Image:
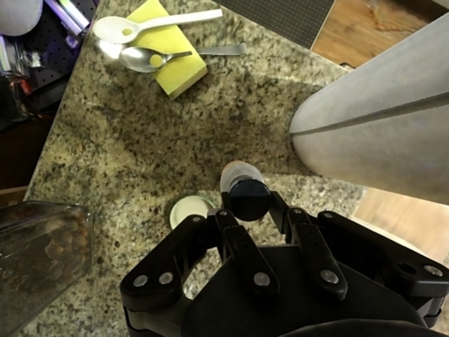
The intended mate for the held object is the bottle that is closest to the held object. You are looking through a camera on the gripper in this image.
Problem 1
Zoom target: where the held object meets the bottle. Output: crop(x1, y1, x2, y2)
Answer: crop(190, 150, 290, 250)
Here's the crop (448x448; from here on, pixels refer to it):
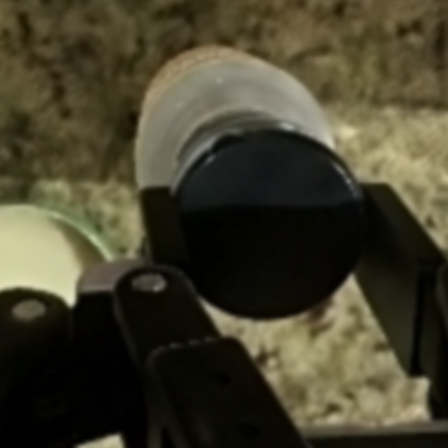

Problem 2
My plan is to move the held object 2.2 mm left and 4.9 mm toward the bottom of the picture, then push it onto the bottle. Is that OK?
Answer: Not yet. That move goes the wrong way. Tilt the held object's rear end 2 degrees left and 5 degrees toward the top of the picture, pivoting on its leading end. Shift the held object 2.2 mm left and 4.9 mm toward the top of the picture. Then slide it straight on.
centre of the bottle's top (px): (245, 179)
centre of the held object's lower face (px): (257, 206)
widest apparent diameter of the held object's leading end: 187 px
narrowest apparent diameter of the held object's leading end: 176 px
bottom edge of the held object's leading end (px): (255, 294)
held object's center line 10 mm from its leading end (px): (265, 223)
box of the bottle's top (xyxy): [173, 108, 315, 249]
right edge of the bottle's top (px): (317, 179)
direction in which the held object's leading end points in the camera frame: [-0.03, -0.18, 0.98]
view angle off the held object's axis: 21 degrees
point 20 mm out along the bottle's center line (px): (256, 200)

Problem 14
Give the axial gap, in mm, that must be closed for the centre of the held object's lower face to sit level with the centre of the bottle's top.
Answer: Can't tell exactly from nearly end-on: probably 0 to 12 mm. A look from the side would help.
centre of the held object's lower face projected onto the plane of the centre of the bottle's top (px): (254, 200)
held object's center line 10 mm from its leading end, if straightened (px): (264, 219)
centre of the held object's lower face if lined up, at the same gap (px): (247, 184)
